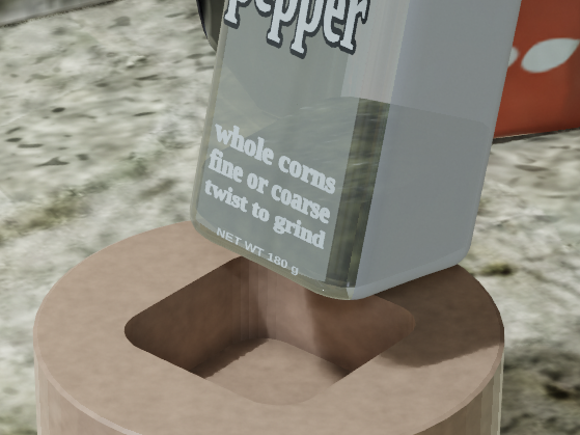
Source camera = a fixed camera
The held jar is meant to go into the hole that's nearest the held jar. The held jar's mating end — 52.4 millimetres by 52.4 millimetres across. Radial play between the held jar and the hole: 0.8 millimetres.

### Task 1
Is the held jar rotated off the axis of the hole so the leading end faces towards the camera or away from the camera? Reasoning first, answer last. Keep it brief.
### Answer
If it were straight, the held jar would be seen about 60° from end-on
It's seen about 67° from end-on
Its back end leans 67 - 60 = 7° away from the camera, so its leading end points towards the camera
Answer: Towards

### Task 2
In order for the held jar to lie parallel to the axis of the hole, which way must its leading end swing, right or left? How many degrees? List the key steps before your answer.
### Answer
Leading end at (326, 247)
50 mm back along its center line: (363, 44)
If it were straight, that would be at (329, 51)
The difference has a component of 34.1 px right
At about 4.49 px/mm, that's 34.1 / 4.49 = 7.6 mm
Its back end leans asin(7.6 / 50) = 9° that way, so its leading end points left
Answer: 9° right

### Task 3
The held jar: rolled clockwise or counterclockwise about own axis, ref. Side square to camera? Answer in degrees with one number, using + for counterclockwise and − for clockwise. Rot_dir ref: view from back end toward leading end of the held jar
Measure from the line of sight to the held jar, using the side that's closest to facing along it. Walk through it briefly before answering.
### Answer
Across its leading end, its midline runs from (246, 208) to (408, 287)
Square to the camera, that would run from (220, 227) to (430, 266)
So it's rolled about 35° clockwise
Answer: -35

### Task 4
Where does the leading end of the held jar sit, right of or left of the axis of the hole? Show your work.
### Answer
Leading end at (326, 247), hole at (269, 326)
Gap along the axis ≈ 17.9 mm
Pushed straight in, it lands at (324, 313)
Its miss has a component of 55.0 px right
Scale that way ≈ 4.3 px/mm
Offset = 55.0 / 4.3 = 12.8 mm
Answer: Right

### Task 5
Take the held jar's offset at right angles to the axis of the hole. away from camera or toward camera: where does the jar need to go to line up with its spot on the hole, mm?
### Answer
toward camera, 6.0 mm

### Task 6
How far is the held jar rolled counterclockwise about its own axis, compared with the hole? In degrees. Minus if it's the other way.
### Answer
-1

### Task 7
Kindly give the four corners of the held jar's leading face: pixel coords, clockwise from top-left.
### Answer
(176, 229), (312, 187), (472, 264), (341, 311)

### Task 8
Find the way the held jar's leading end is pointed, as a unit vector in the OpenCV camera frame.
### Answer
[-0.18, 0.89, 0.43]

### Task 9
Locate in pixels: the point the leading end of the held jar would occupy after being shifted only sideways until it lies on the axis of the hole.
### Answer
(270, 259)
